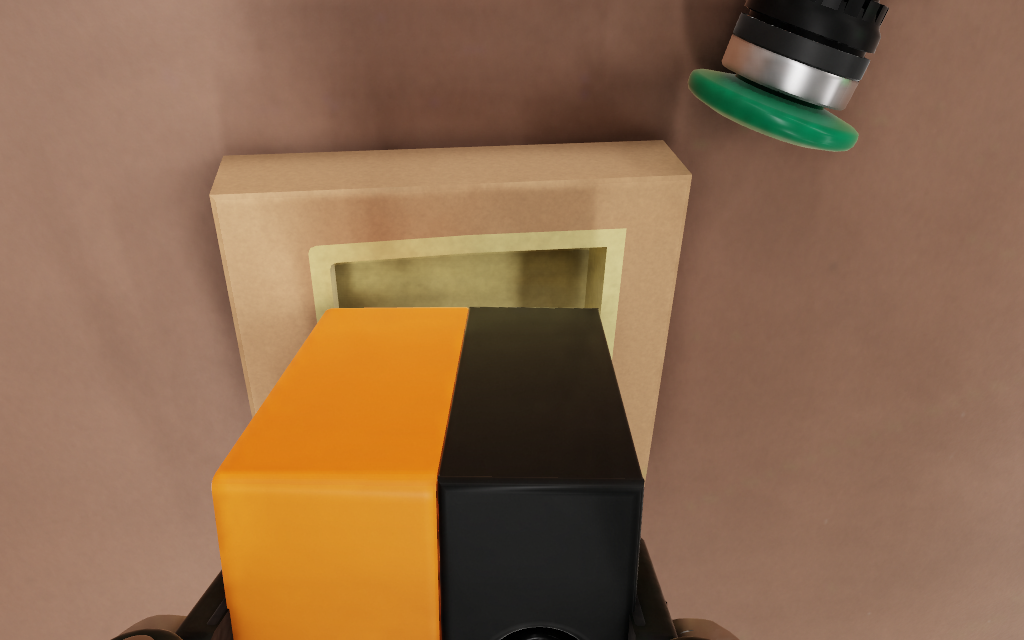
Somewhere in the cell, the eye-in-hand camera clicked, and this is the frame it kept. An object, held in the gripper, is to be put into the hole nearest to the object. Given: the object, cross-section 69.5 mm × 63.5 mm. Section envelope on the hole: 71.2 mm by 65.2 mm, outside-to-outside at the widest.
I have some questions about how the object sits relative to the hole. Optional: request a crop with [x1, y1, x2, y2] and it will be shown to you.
[110, 50, 700, 640]
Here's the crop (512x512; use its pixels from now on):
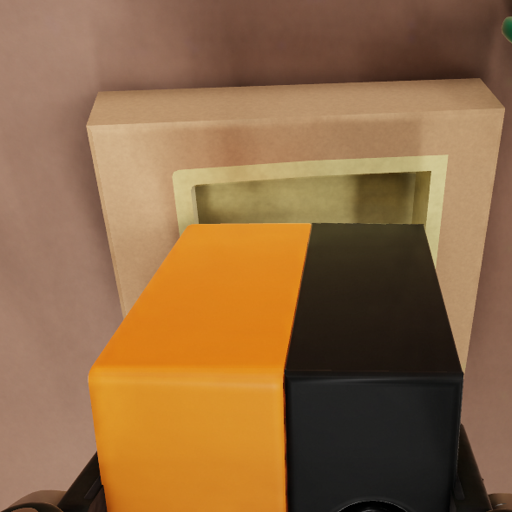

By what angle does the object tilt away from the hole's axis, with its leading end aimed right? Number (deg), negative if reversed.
8

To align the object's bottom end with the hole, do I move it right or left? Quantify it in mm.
Right, 4.5 mm

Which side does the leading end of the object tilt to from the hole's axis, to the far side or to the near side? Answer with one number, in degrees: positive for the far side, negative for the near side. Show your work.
Leading end at [307, 335]
50 mm back along its center line: [292, 443]
If it were straight, that would be at [330, 480]
The difference has a component of 36.5 px to the near side
At about 2.94 px/mm, that's 36.5 / 2.94 = 12.4 mm
Its back end leans asin(12.4 / 50) = 14° that way, so its leading end points to the far side
Answer: 14

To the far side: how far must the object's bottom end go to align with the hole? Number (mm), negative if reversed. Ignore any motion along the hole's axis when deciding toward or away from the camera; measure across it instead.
-7.7

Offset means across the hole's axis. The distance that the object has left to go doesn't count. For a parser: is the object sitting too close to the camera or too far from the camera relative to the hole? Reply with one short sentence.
It is too far from the camera.

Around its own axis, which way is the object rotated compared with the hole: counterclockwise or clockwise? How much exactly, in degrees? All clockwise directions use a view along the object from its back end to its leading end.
0°
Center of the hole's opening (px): [314, 282]
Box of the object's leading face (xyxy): [189, 219, 423, 438]
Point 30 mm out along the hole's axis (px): [327, 351]
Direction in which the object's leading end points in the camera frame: [0.01, -0.34, 0.94]
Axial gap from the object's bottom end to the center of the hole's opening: 13.8 mm
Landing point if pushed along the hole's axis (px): [302, 305]
